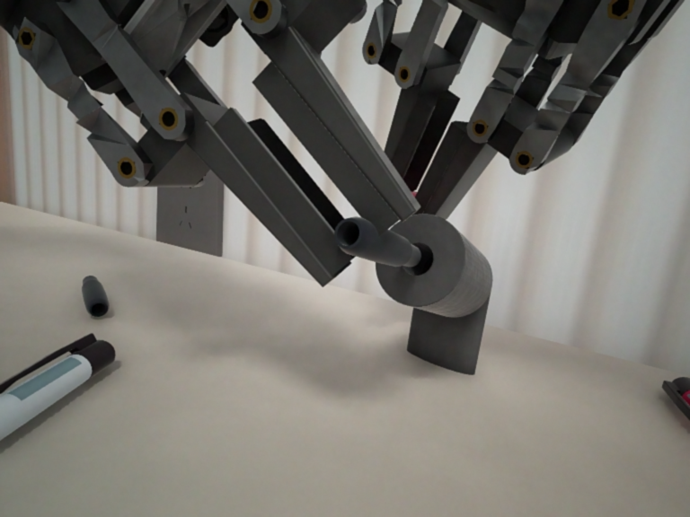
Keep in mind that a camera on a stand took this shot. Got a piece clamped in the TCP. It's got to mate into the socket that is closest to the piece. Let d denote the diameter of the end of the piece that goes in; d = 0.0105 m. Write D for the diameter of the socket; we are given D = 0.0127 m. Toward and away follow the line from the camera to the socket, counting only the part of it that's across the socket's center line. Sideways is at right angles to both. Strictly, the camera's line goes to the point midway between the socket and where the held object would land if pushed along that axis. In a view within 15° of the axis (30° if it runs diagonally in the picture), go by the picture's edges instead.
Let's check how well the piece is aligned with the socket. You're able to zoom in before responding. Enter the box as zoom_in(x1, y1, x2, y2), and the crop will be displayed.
zoom_in(360, 190, 460, 290)
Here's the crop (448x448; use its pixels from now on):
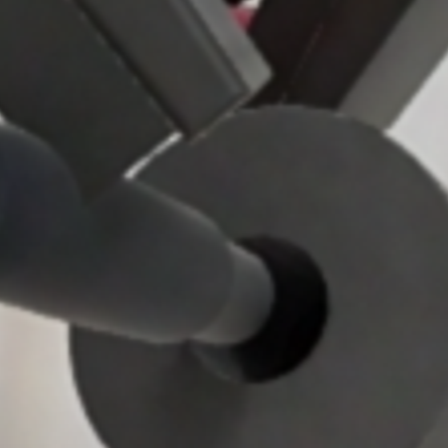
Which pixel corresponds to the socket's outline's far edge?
(195, 275)
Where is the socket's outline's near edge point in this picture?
(318, 344)
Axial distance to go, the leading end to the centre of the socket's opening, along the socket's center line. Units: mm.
5.0 mm
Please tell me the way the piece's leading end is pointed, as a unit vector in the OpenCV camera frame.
[0.46, 0.11, 0.88]
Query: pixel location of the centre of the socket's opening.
(255, 309)
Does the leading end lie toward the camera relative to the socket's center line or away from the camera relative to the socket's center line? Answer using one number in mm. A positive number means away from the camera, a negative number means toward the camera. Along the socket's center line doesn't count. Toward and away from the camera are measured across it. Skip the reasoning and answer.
0.6
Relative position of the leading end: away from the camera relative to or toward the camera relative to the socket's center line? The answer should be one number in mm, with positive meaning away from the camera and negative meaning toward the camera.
0.6
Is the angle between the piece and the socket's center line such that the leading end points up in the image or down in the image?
up
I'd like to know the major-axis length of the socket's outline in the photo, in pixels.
153 px
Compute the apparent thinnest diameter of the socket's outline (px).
139 px
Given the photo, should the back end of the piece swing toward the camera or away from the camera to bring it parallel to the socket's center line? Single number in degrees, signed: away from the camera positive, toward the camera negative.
6
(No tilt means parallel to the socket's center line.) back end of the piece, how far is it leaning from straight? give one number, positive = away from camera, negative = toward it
-6°
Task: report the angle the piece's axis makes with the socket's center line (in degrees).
7°
